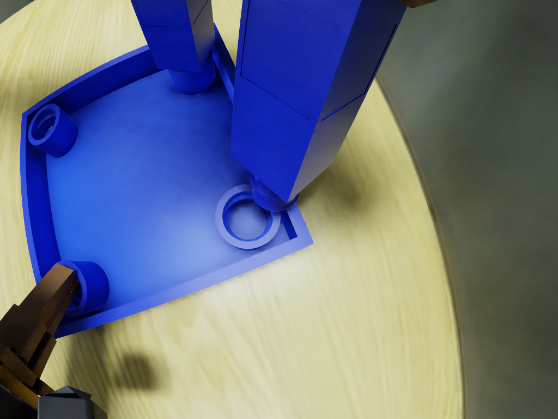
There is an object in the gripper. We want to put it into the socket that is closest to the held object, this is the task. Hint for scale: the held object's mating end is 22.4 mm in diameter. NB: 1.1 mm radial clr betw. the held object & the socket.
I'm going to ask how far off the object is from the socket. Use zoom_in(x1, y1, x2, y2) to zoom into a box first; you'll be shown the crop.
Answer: zoom_in(120, 0, 390, 270)
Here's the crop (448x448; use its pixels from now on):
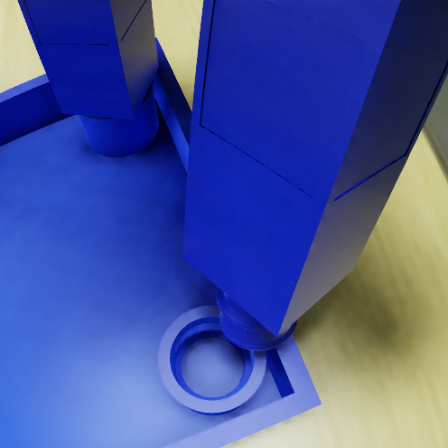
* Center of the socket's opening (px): (212, 357)
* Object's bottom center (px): (254, 321)
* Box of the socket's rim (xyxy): [169, 317, 254, 400]
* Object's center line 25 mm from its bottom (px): (270, 263)
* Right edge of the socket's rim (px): (254, 358)
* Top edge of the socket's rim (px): (213, 316)
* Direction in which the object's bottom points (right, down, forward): [-0.17, 0.50, 0.85]
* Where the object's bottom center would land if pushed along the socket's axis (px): (253, 325)

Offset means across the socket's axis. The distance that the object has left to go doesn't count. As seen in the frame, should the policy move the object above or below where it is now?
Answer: Below

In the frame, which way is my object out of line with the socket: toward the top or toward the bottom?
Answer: top

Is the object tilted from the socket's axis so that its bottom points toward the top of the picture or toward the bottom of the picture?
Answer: Down

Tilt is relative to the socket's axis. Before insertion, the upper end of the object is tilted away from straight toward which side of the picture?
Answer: Right
